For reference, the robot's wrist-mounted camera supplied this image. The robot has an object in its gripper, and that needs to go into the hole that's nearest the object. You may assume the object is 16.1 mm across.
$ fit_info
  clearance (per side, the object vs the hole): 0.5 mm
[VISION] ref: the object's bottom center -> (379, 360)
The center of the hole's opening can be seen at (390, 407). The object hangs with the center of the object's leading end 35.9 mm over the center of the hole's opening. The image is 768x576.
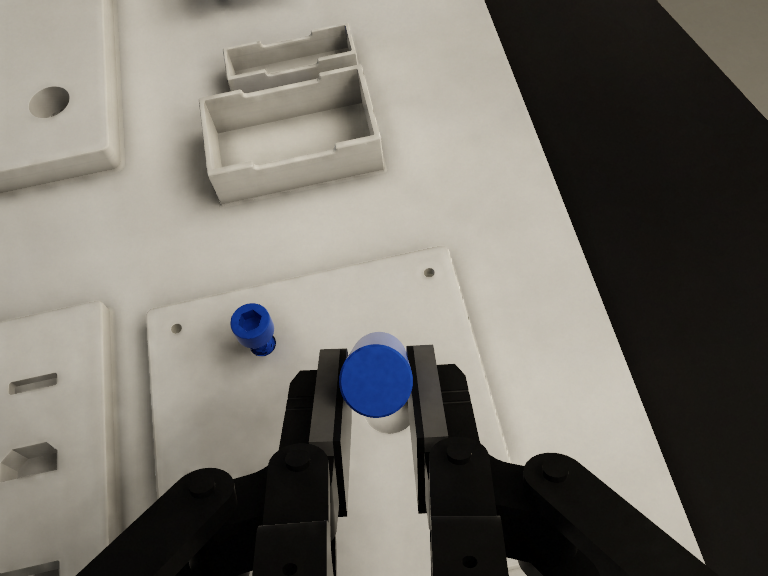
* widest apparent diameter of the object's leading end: 57 px
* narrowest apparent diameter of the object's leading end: 57 px
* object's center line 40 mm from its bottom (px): (376, 376)
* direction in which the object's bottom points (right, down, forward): [0.01, 0.00, 1.00]
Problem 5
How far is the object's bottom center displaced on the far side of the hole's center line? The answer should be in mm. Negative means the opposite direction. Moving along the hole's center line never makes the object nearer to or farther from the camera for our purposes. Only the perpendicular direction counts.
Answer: 1.6
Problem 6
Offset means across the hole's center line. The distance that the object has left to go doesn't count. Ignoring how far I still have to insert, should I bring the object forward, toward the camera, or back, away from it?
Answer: I should bring it forward.
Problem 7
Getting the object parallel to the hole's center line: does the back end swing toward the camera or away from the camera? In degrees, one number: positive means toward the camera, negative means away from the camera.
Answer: -28
